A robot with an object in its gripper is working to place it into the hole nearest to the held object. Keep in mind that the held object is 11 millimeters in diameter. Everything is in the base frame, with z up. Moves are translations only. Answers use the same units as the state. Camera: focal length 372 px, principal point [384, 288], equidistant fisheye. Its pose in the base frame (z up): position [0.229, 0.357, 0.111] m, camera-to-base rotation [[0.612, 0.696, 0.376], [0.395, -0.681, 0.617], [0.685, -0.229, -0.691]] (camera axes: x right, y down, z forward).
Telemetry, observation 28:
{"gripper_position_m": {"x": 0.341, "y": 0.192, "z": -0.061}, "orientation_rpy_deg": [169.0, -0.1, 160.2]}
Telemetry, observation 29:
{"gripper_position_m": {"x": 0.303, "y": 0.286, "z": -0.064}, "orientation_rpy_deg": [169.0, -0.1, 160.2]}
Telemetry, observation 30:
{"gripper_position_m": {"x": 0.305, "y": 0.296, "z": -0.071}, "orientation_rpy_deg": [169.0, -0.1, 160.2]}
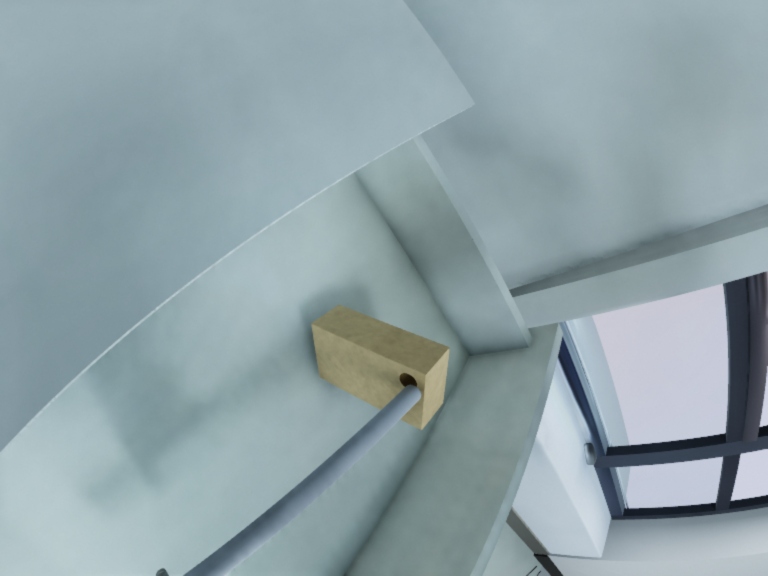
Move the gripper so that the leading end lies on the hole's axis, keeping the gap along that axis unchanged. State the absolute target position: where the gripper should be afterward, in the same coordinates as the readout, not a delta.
{"x": 0.300, "y": 0.298, "z": -0.074}
